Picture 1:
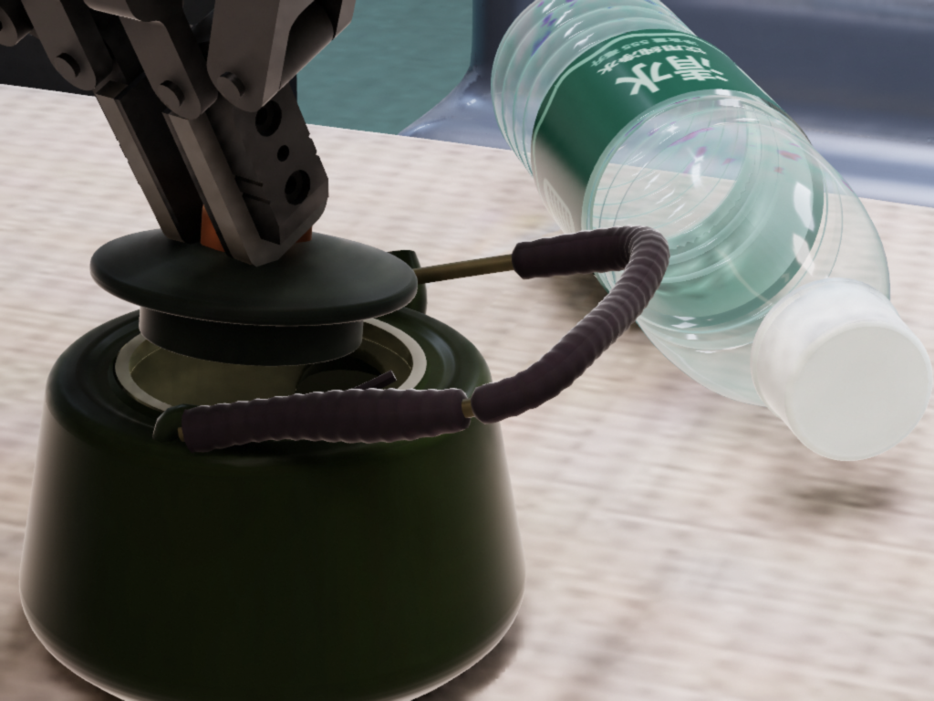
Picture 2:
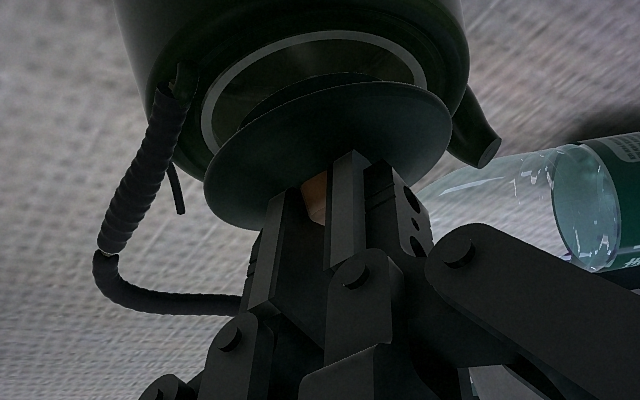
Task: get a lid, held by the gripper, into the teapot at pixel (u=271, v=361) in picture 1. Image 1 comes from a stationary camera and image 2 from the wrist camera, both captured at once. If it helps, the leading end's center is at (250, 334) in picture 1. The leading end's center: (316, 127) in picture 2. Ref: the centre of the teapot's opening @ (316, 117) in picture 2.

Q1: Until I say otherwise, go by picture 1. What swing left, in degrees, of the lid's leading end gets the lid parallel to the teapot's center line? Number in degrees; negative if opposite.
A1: -4.2
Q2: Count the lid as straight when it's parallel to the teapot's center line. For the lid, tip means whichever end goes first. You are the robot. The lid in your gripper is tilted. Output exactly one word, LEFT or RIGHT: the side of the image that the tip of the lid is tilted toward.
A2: LEFT
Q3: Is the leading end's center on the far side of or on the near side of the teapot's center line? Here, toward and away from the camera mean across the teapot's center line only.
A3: Near side
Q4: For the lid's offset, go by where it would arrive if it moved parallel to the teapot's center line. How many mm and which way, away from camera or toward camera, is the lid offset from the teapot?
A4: 1.7 mm toward the camera.
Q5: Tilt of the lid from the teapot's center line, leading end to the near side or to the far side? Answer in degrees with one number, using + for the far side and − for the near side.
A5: -6.3
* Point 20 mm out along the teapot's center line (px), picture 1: (270, 263)
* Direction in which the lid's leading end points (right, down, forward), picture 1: [-0.08, 0.96, 0.28]
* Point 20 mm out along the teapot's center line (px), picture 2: (331, 180)
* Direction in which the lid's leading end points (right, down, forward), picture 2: [-0.28, -0.86, 0.42]
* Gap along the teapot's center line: 6.3 mm
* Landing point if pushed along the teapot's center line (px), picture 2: (312, 107)
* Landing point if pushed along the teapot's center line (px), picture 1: (251, 365)
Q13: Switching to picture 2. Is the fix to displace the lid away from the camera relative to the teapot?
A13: Yes
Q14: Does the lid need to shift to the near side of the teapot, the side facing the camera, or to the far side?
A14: far
